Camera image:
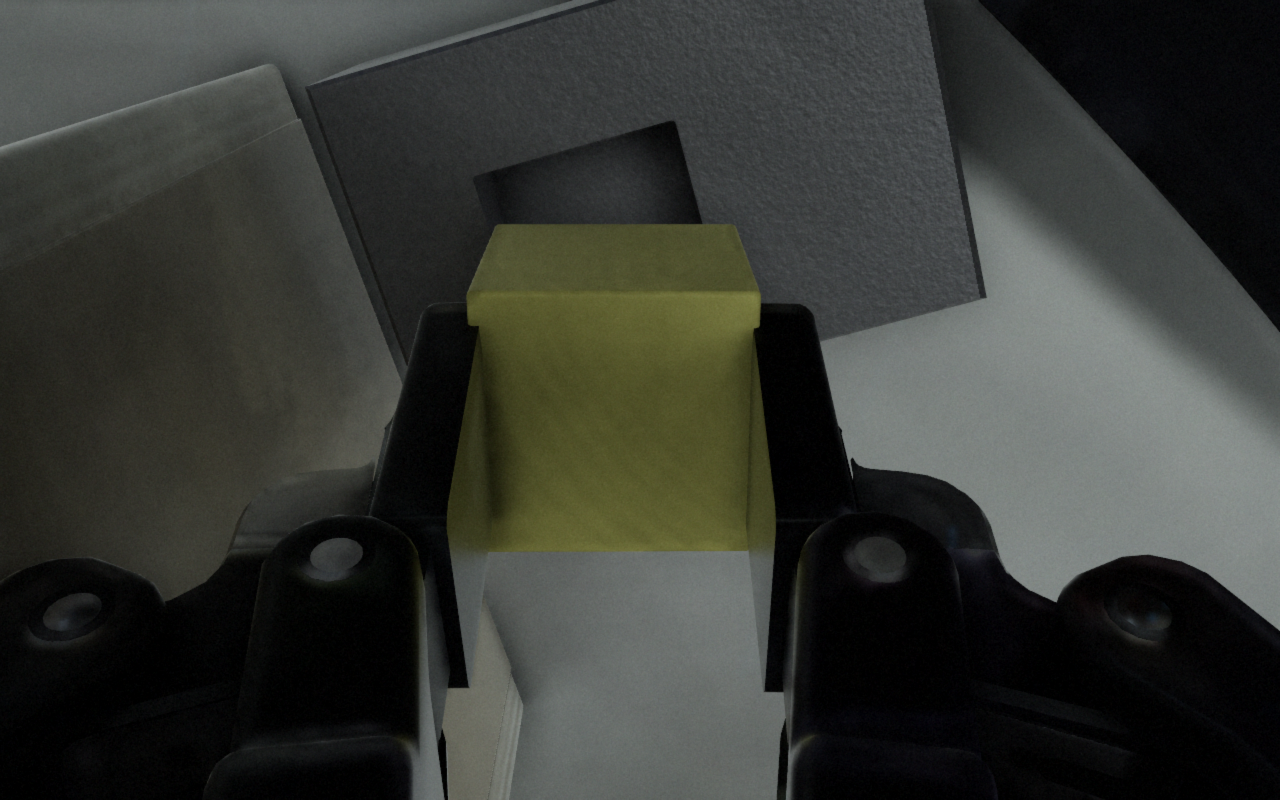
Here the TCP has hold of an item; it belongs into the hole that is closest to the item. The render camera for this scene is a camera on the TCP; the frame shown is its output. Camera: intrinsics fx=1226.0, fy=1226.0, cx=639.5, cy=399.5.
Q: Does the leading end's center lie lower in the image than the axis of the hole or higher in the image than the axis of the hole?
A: Lower
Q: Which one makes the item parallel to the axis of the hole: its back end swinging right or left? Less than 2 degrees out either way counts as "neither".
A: neither
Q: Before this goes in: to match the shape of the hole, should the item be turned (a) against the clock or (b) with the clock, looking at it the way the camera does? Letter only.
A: a
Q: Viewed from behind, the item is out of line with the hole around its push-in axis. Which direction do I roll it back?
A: Counterclockwise
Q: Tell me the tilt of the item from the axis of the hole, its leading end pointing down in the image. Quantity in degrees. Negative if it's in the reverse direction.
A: -1
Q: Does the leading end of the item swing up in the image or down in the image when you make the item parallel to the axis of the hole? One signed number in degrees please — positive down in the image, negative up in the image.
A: 1
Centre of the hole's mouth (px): x=602, y=248
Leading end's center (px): x=616, y=337
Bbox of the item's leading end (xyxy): [495, 223, 736, 444]
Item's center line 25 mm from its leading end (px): x=614, y=411
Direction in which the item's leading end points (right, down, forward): [-0.01, -0.37, 0.93]
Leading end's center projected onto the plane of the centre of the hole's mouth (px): x=621, y=272
